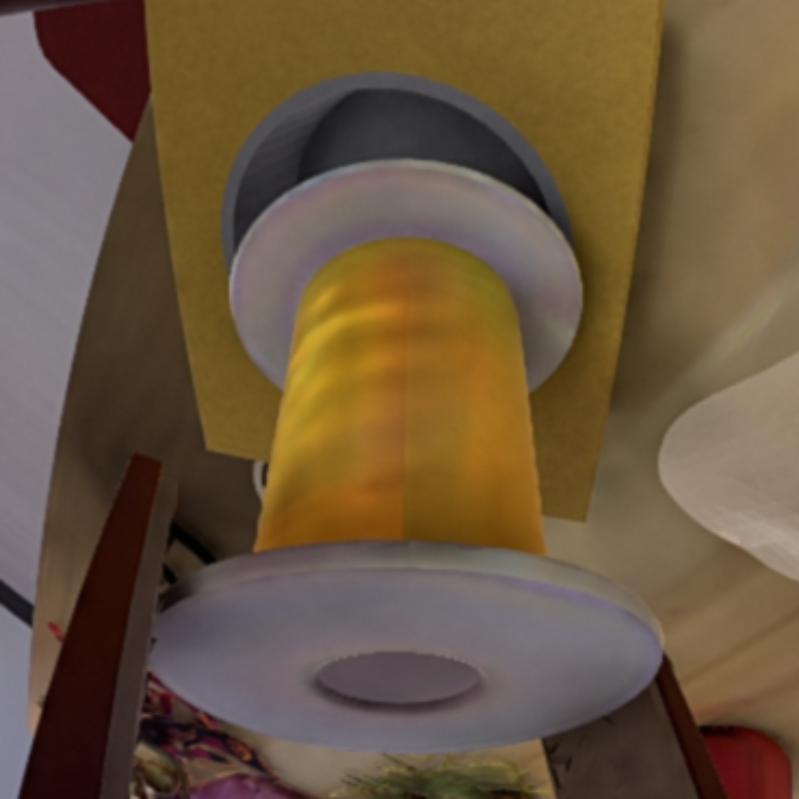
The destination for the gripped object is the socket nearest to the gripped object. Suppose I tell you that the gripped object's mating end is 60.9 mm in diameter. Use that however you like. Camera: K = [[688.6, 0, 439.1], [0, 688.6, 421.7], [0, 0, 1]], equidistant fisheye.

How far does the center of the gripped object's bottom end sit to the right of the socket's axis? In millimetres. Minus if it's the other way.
9.0
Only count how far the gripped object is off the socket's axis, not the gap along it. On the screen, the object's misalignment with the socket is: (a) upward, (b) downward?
(b) downward
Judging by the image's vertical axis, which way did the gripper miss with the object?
Down
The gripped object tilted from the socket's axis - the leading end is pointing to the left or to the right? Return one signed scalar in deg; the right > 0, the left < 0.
-15
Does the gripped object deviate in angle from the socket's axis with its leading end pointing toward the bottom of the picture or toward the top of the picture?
Up
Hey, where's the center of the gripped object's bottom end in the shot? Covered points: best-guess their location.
(405, 310)
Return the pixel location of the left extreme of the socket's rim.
(234, 247)
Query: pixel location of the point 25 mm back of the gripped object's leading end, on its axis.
(400, 420)
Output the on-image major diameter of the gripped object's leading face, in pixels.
349
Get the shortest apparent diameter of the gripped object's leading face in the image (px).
265
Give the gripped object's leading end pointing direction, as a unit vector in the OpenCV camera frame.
[-0.01, -0.76, 0.65]
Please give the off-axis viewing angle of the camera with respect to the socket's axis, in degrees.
28
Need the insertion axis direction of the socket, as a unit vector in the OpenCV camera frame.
[0.25, -0.55, 0.80]
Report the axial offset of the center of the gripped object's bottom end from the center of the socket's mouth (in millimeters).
15.4
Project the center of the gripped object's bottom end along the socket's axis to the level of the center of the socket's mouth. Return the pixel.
(428, 277)
